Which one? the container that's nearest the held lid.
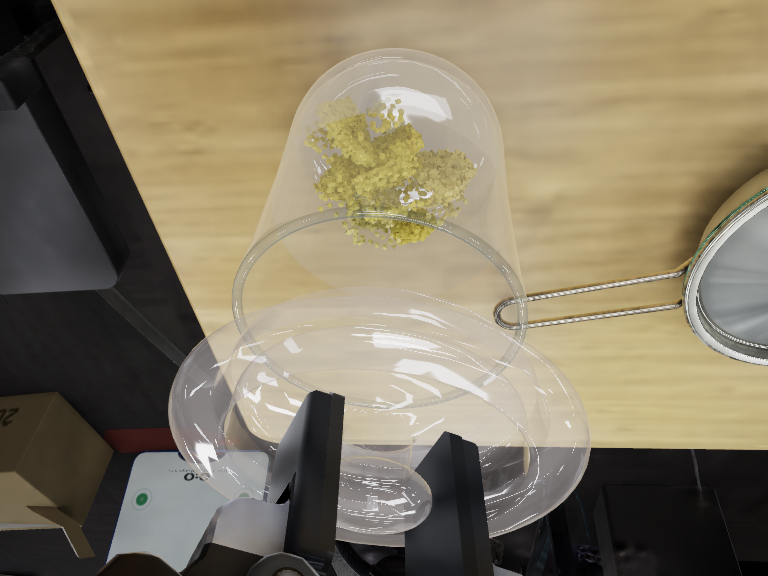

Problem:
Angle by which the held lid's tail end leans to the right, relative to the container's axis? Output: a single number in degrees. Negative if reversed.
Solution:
-1
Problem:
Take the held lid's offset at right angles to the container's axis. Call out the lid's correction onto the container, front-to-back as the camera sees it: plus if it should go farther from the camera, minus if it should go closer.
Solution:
+18.3 mm
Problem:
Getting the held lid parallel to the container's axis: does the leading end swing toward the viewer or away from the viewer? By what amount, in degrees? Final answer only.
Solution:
0°
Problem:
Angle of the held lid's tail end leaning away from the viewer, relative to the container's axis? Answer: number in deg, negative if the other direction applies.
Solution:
0
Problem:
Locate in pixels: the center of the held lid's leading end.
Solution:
[382, 392]
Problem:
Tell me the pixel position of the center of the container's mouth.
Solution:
[378, 326]
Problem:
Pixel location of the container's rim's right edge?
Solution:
[516, 340]
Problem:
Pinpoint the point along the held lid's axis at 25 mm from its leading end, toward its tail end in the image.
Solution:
[370, 493]
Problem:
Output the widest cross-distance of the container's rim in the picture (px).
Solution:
279 px
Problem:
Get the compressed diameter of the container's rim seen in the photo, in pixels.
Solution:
185 px
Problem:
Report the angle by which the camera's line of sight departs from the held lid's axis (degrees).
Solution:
55°
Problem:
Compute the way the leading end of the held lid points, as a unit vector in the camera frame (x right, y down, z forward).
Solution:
[0.09, -0.71, 0.70]
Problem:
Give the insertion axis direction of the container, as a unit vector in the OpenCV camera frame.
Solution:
[0.07, -0.71, 0.70]
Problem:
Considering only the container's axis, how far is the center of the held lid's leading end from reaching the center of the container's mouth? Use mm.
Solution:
35.7 mm
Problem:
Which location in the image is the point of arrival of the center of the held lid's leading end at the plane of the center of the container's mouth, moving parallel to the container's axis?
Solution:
[391, 283]
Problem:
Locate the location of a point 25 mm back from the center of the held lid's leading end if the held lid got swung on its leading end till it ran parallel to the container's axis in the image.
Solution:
[373, 493]
